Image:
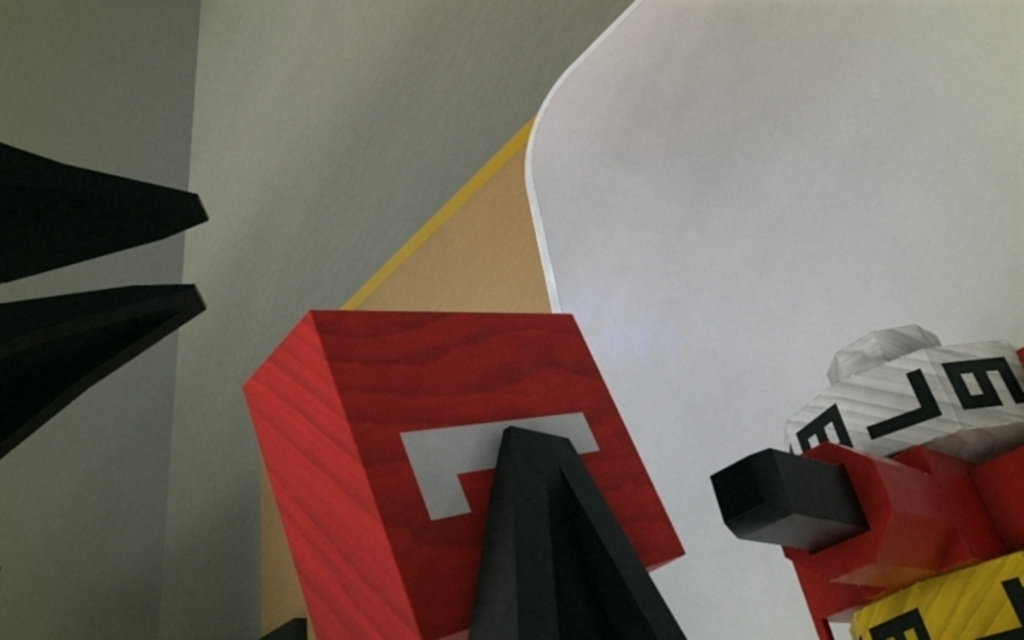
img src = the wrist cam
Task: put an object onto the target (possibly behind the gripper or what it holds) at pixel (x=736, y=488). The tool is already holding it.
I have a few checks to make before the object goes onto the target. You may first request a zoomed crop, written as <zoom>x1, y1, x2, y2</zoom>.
<zoom>210, 90, 760, 640</zoom>
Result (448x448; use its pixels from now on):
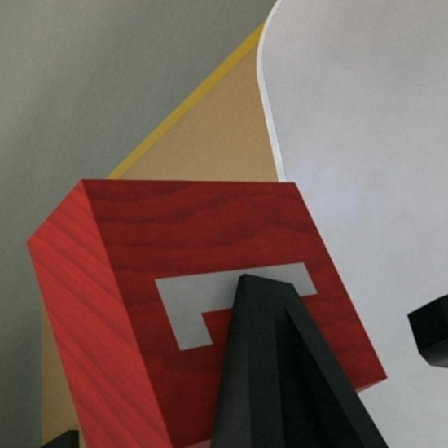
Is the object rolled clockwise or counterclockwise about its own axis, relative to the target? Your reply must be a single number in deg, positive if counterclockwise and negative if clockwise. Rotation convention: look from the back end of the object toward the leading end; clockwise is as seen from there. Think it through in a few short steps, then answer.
Across its leading end, its midline runs from (265, 206) to (350, 397)
Matched to the target, that would run from (271, 201) to (342, 400)
So it's rolled about 6° counterclockwise
So: +6
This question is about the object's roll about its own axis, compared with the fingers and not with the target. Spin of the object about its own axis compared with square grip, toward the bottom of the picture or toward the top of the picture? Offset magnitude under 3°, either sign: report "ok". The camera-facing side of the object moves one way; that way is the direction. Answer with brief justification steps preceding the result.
Across its leading end, its midline runs from (265, 206) to (350, 397)
Square in the fingers, that would run from (271, 201) to (343, 400)
So it's rolled about 5° toward the top of the picture
So: Up
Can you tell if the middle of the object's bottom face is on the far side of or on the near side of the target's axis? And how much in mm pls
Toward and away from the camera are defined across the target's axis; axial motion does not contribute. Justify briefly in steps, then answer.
Leading end at (305, 296), target at (429, 324)
Gap along the axis ≈ 28.1 mm
Pushed straight on, it lands at (398, 316)
Its miss has a component of 31.3 px to the far side
Scale that way ≈ 3.89 px/mm
Offset = 31.3 / 3.89 = 8.0 mm
So: 8.0 mm to the far side
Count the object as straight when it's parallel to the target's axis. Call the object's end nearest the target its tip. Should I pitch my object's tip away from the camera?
No.
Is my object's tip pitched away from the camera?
Yes.
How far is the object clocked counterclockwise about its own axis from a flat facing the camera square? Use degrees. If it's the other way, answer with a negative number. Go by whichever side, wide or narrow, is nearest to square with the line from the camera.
+18
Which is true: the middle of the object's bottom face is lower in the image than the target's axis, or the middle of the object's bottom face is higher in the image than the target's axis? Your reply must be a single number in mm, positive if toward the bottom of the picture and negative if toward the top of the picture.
-0.5
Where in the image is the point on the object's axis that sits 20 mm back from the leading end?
(230, 309)
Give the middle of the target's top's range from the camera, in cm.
15.1 cm
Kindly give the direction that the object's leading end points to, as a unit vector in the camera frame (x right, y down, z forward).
[0.70, 0.00, 0.72]
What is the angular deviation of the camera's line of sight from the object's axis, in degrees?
40
